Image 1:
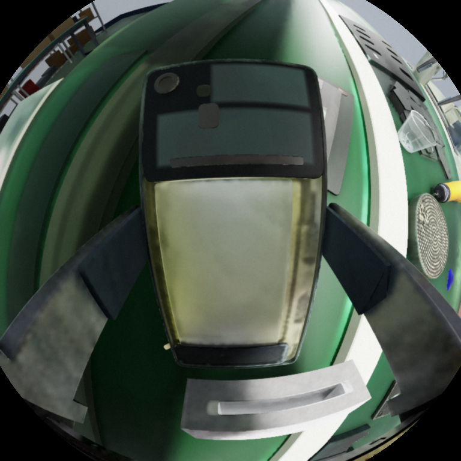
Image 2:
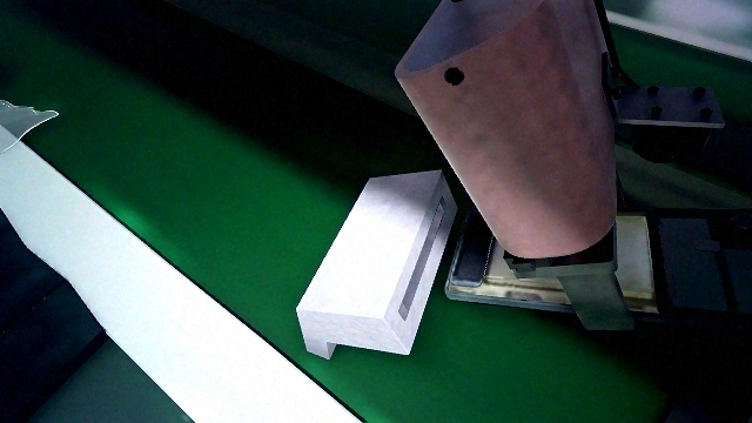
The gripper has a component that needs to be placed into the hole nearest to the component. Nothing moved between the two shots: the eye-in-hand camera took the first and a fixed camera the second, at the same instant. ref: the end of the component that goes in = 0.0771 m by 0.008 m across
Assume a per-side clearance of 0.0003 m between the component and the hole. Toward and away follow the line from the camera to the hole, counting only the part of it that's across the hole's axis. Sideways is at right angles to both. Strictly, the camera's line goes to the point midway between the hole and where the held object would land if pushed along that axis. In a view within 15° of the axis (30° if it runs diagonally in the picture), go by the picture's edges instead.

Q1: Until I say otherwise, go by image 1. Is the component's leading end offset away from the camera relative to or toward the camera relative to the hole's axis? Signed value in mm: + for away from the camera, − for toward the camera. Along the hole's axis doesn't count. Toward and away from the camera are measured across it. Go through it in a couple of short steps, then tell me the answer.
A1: Image 1: leading end at (236, 364), hole at (286, 403)
Image 2: leading end at (457, 250), hole at (425, 252)
Let g be the gap along the axis, d the offset away from image 1's camera, and s the offset to the right in image 1
s ≈ -36.5 mm
In image 1 it looks 2.9 mm out along the axis: 0.36 g + 0.85 d + 0.38 s = 2.9
In image 2 it looks 21.3 mm out along the axis: 0.9 g + 0.21 d - 0.39 s = 21.3
Solving: g = 3.6 mm, d = 18.2 mm
So: 18.2
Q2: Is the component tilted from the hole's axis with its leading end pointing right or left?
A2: right
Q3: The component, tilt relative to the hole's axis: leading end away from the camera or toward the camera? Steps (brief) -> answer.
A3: Leading end at (236, 364)
50 mm back along its center line: (236, 306)
If it were straight, that would be at (238, 313)
The difference has a component of 6.8 px away from the camera
At about 1.51 px/mm, that's 6.8 / 1.51 = 4.5 mm
Its tail end leans asin(4.5 / 50) = 5° that way, so its leading end points toward the camera
So: toward
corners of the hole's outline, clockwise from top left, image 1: (218, 401), (341, 382), (345, 393), (217, 414)
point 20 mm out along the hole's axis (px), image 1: (294, 392)
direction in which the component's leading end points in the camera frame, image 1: [0.02, 0.97, 0.24]
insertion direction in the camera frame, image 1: [0.00, 0.94, 0.34]
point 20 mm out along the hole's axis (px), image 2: (457, 252)
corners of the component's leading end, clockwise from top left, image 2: (466, 208), (468, 215), (445, 298), (442, 291)
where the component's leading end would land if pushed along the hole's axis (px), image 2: (452, 250)
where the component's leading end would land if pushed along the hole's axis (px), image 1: (236, 367)
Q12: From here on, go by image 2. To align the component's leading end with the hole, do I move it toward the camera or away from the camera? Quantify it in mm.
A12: toward, 40.7 mm
